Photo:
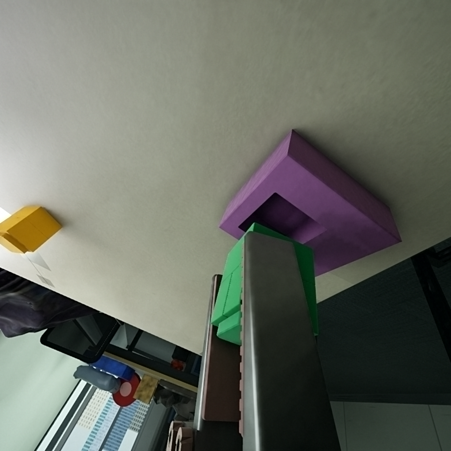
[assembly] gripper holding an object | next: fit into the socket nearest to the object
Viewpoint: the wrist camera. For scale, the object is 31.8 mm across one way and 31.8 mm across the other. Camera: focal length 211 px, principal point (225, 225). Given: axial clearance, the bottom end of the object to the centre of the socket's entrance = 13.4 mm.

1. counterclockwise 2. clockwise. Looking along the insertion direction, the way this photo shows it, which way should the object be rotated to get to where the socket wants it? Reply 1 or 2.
2
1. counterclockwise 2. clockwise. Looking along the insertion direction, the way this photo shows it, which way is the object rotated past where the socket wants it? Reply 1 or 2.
1
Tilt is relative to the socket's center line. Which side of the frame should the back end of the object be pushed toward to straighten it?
Left
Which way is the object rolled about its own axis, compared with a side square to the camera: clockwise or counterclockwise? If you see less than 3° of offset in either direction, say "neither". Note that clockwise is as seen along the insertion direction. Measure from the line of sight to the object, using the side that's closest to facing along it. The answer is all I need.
clockwise
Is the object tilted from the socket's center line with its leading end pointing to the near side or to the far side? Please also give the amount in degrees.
near side, 3°
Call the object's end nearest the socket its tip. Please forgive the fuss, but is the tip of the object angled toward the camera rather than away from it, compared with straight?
Yes
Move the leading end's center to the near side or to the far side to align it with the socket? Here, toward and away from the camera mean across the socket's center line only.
near side
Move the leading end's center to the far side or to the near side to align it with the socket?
near side
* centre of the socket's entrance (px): (279, 228)
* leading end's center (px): (267, 251)
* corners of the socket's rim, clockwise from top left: (237, 227), (275, 191), (327, 229), (282, 256)
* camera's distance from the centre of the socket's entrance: 11.8 cm
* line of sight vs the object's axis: 54°
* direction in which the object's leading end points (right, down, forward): [0.22, -0.72, 0.65]
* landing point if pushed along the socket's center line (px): (270, 233)
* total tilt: 5°
